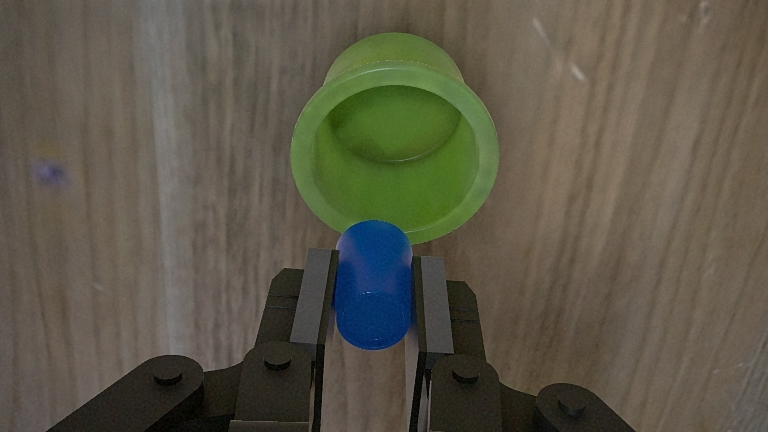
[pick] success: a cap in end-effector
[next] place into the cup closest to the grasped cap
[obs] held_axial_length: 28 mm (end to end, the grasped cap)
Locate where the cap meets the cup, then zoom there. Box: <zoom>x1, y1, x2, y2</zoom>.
<zoom>180, 30, 550, 400</zoom>
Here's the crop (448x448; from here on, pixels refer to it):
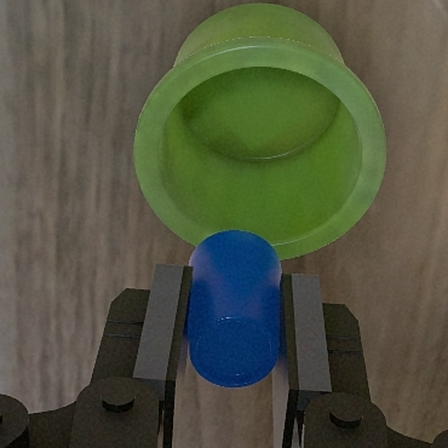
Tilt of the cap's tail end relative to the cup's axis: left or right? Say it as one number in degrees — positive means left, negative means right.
-1
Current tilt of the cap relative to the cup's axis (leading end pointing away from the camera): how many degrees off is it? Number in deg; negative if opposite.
5
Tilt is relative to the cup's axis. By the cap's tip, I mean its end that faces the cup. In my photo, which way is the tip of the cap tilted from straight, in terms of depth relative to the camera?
Away from the camera
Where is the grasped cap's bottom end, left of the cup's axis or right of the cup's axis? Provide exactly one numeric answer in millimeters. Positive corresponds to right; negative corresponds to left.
-4.9
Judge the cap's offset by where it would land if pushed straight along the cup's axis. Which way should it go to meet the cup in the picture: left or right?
Right
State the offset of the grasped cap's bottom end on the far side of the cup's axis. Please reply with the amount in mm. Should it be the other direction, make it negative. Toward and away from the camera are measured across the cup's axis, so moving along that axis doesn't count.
14.8
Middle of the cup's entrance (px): (260, 160)
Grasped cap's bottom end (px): (234, 269)
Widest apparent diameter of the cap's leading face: 93 px
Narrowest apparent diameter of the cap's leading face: 79 px
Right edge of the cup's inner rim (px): (362, 161)
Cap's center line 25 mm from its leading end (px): (233, 344)
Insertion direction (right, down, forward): [0.00, -0.56, 0.83]
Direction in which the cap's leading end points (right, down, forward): [0.00, -0.49, 0.87]
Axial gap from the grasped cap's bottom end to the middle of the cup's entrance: 17.3 mm
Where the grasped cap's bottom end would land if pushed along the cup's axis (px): (235, 220)
